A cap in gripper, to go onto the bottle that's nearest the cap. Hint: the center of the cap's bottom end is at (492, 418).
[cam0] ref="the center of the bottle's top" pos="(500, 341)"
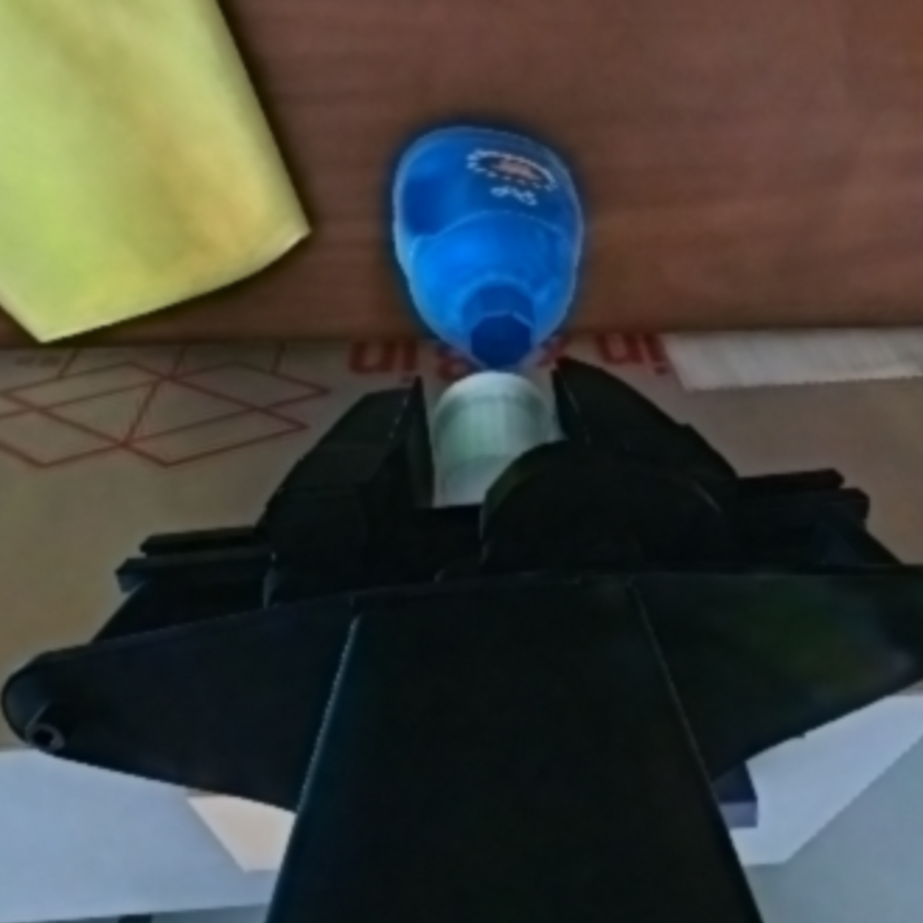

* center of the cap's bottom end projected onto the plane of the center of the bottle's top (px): (487, 336)
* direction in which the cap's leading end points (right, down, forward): [-0.06, -0.53, 0.84]

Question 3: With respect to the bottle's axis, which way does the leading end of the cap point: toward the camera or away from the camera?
away

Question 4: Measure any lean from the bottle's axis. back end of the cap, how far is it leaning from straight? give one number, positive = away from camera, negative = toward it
-5°
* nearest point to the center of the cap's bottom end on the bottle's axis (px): (508, 423)
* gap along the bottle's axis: 32 mm

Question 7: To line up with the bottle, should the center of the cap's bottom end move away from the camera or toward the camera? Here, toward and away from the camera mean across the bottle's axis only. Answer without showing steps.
away

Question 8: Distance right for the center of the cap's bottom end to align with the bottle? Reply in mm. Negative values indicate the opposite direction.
4

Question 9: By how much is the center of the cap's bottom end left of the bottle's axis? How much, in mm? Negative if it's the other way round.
4
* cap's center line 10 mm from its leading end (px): (494, 448)

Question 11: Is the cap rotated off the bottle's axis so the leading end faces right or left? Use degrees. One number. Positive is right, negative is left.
0
